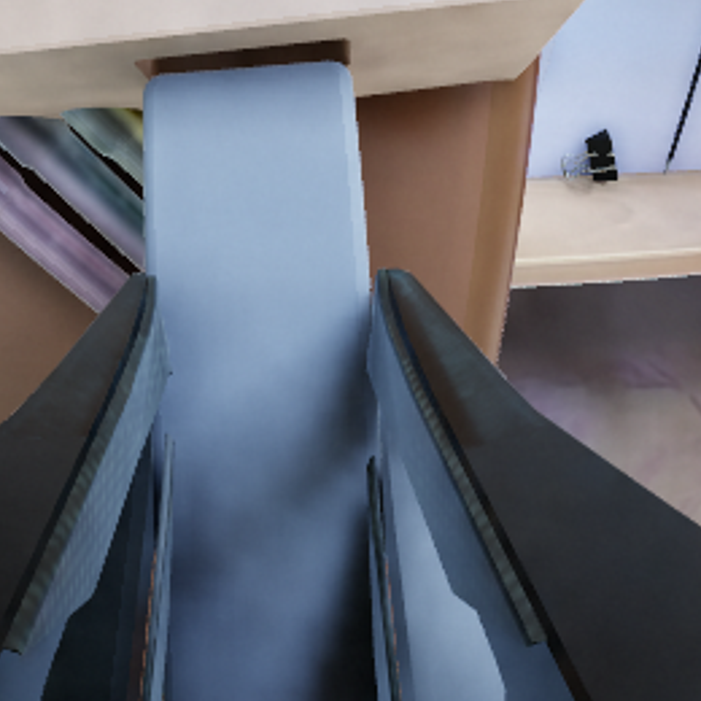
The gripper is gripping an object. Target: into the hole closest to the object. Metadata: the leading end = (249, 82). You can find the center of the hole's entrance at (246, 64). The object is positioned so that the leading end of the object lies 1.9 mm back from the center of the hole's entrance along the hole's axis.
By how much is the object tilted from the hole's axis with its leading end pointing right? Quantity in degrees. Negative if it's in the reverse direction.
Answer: 1.6
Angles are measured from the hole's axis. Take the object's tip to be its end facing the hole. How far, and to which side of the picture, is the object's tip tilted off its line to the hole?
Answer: 1.6° to the right
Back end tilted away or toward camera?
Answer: toward
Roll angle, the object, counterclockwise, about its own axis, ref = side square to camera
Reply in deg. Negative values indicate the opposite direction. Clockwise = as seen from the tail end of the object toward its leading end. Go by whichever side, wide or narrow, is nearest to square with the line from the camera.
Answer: 4.2
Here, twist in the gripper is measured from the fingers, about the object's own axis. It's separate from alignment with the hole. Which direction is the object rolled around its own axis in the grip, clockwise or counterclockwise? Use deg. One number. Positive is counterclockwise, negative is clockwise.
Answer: 4.6
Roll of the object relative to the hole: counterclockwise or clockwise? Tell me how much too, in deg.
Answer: Clockwise, 0.5°
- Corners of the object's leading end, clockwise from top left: (142, 72), (348, 55), (346, 91), (163, 106)
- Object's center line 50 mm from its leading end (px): (269, 478)
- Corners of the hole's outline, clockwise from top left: (131, 60), (351, 37), (349, 67), (155, 87)
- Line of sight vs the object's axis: 70.7°
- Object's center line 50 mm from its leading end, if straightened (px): (280, 470)
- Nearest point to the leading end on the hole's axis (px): (247, 78)
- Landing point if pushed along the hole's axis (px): (248, 68)
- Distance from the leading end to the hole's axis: 2.3 mm
